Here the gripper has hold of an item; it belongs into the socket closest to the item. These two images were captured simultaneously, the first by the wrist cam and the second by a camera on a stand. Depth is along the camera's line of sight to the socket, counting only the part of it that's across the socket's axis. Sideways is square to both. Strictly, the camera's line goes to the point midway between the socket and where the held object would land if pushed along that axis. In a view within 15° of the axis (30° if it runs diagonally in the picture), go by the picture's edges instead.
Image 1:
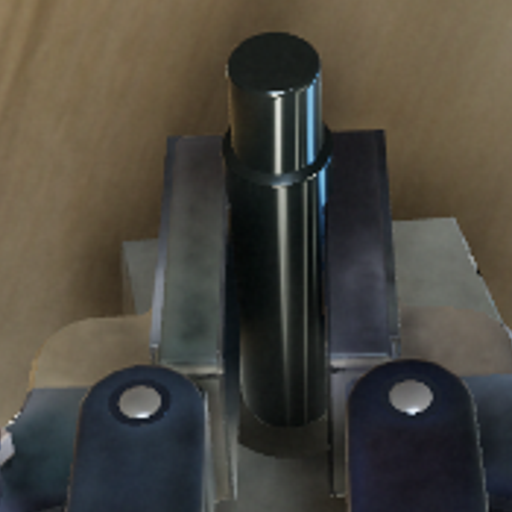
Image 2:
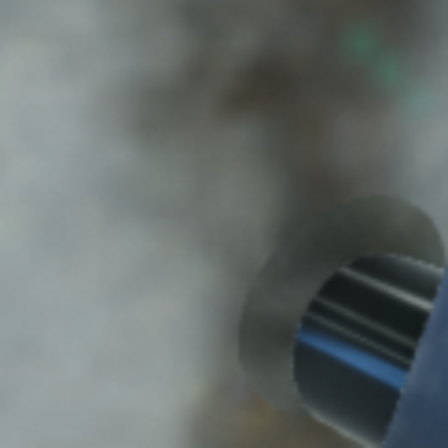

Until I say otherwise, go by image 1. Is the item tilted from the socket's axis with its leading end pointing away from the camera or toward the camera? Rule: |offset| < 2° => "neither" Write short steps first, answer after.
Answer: Leading end at (289, 389)
50 mm back along its center line: (275, 106)
If it were straight, that would be at (310, 42)
The difference has a component of 54.9 px toward the camera
At about 4.81 px/mm, that's 54.9 / 4.81 = 11.4 mm
Its rear end leans asin(11.4 / 50) = 13° that way, so its leading end points away from the camera
Answer: away
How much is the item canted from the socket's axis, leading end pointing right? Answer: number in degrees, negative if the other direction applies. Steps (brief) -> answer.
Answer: Leading end at (289, 389)
50 mm back along its center line: (275, 106)
If it were straight, that would be at (310, 42)
The difference has a component of 30.3 px left
At about 9.4 px/mm, that's 30.3 / 9.4 = 3.2 mm
Its rear end leans asin(3.2 / 50) = 4° that way, so its leading end points right
Answer: 4
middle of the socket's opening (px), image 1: (285, 412)
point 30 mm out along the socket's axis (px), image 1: (296, 219)
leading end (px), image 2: (361, 341)
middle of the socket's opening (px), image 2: (343, 312)
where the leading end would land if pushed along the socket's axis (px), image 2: (337, 318)
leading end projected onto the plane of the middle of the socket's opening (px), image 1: (288, 409)
